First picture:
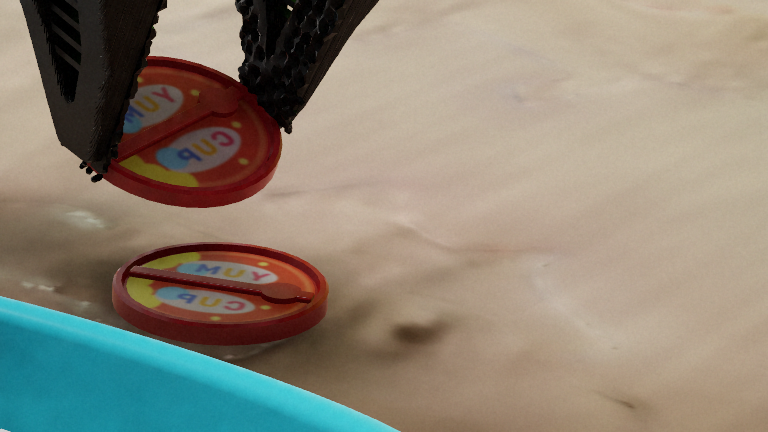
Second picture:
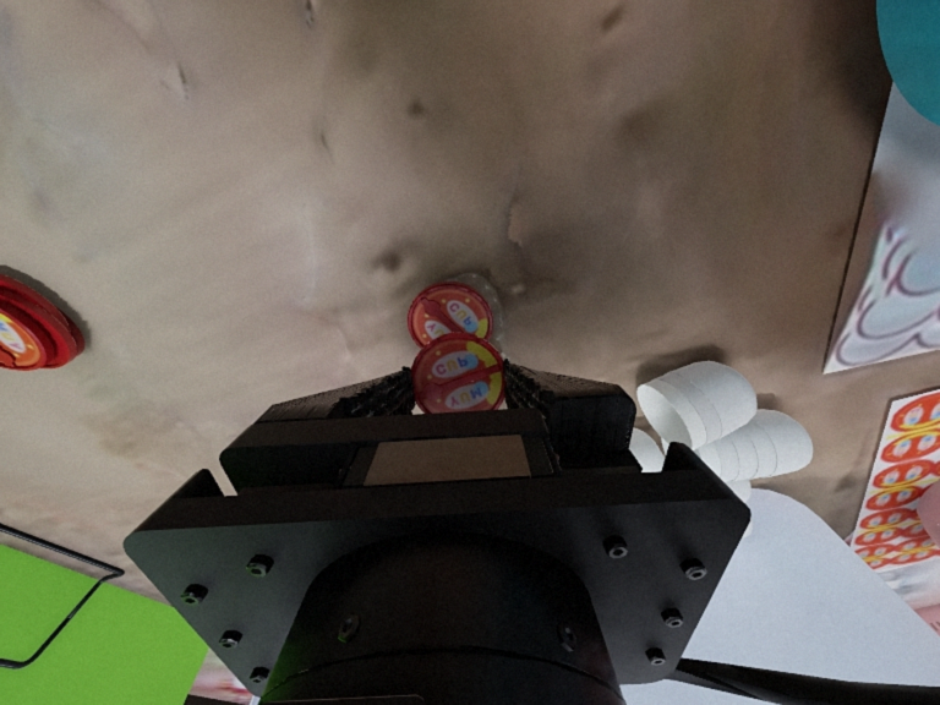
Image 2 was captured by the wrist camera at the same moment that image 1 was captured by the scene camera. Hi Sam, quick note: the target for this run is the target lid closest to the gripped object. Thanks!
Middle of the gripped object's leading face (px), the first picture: (172, 136)
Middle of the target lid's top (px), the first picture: (221, 281)
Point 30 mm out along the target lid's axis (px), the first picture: (225, 159)
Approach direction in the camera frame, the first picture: [-0.06, 0.93, 0.36]
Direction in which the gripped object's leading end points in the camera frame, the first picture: [-0.26, 0.75, 0.61]
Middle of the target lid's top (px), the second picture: (450, 325)
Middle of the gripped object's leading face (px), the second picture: (459, 379)
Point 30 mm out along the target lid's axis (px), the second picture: (447, 354)
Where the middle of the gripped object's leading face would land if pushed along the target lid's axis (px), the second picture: (460, 347)
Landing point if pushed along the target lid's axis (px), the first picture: (169, 262)
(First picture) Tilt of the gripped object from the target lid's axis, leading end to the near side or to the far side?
Far side
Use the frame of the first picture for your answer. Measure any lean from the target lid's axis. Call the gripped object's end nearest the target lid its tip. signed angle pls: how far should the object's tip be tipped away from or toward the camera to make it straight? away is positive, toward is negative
-18°
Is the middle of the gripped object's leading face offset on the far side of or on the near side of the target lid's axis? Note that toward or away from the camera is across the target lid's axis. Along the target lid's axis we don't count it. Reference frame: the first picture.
Far side
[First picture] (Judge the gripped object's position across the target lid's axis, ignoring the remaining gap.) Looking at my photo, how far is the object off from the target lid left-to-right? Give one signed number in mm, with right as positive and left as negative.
-12.1 mm
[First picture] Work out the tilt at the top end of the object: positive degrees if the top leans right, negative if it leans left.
+11°
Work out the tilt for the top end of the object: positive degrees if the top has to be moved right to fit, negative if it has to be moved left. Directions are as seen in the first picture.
-11°
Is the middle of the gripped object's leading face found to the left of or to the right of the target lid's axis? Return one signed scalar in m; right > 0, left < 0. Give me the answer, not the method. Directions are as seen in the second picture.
0.0066
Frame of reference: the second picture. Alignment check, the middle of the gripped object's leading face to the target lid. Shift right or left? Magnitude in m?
Left, 0.0066 m
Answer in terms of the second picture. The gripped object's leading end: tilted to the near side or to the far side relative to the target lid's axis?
Far side
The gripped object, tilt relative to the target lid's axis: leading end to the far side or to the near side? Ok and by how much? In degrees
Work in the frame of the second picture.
Far side, 21°
